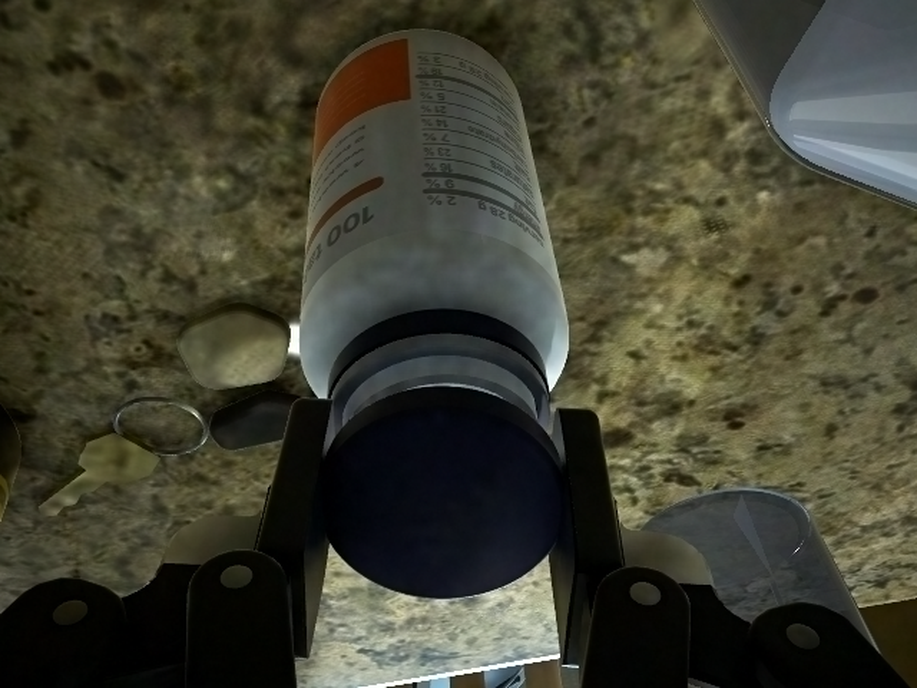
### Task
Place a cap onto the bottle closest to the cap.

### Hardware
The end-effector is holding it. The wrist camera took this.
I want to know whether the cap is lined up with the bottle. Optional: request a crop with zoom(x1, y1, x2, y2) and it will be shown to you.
zoom(300, 290, 640, 630)
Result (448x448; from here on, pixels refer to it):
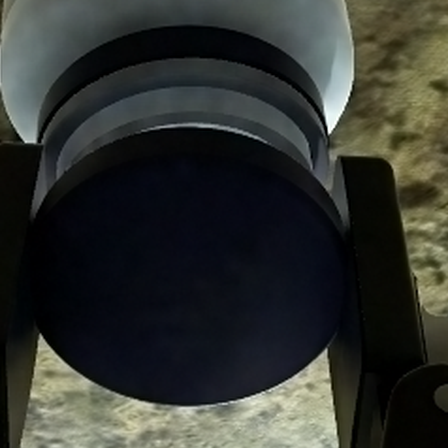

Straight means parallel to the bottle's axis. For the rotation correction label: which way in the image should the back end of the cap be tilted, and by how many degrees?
Right, 3°

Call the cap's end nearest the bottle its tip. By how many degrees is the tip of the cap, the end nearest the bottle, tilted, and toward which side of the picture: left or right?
3° to the right

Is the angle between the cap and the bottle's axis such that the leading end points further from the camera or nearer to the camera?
further

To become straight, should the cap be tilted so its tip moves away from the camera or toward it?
It should be tilted so its tip moves toward the camera.
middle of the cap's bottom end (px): (188, 257)
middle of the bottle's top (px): (186, 201)
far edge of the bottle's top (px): (191, 279)
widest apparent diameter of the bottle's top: 260 px
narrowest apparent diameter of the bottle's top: 167 px
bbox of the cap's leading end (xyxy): [30, 125, 347, 373]
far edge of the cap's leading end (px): (194, 373)
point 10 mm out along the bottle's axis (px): (190, 264)
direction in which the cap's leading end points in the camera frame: [0.00, -0.52, 0.86]
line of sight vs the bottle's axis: 50 degrees
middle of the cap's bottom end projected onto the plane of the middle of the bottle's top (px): (184, 198)
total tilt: 14 degrees
